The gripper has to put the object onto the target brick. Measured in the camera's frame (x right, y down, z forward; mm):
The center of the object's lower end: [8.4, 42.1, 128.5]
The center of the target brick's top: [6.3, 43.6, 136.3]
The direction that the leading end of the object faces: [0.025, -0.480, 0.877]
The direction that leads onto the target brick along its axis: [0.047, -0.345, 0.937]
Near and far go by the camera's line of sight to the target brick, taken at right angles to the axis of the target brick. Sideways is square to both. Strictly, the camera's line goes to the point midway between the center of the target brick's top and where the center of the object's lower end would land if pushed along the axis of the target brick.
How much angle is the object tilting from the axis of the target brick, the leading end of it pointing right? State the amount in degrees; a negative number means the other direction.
-1

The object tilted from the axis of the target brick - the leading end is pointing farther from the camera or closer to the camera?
closer

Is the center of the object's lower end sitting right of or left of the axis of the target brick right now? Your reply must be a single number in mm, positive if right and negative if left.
2

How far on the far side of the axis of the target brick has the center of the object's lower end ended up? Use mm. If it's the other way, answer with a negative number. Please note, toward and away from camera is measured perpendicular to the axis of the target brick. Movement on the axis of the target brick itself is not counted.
-4
